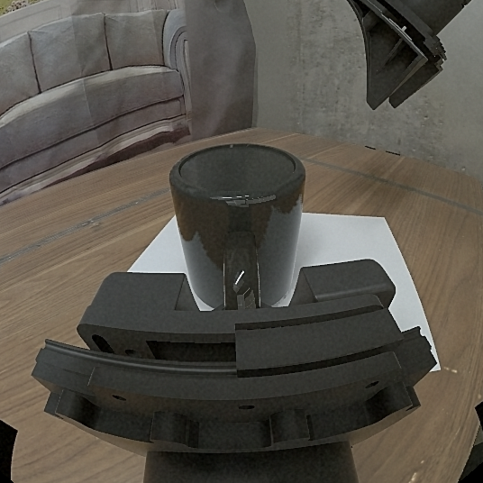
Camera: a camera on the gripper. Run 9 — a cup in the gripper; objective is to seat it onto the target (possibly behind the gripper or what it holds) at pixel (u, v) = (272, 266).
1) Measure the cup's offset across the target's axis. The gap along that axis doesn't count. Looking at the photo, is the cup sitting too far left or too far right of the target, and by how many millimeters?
Too far left, 29 mm
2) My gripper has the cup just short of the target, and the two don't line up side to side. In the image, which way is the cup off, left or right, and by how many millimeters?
Left, 29 mm
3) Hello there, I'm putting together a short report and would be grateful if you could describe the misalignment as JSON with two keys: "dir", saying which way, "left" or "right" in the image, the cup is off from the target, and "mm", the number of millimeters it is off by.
{"dir": "left", "mm": 29}
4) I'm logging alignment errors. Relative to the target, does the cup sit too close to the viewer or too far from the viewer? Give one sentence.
It sits too close to the viewer.
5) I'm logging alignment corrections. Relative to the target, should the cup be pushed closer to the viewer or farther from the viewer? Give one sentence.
It should be pushed farther from the viewer.
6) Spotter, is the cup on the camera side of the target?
Yes
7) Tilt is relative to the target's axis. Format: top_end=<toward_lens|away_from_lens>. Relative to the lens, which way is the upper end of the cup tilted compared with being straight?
top_end=toward_lens
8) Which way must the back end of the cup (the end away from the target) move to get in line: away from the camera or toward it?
Away from the camera
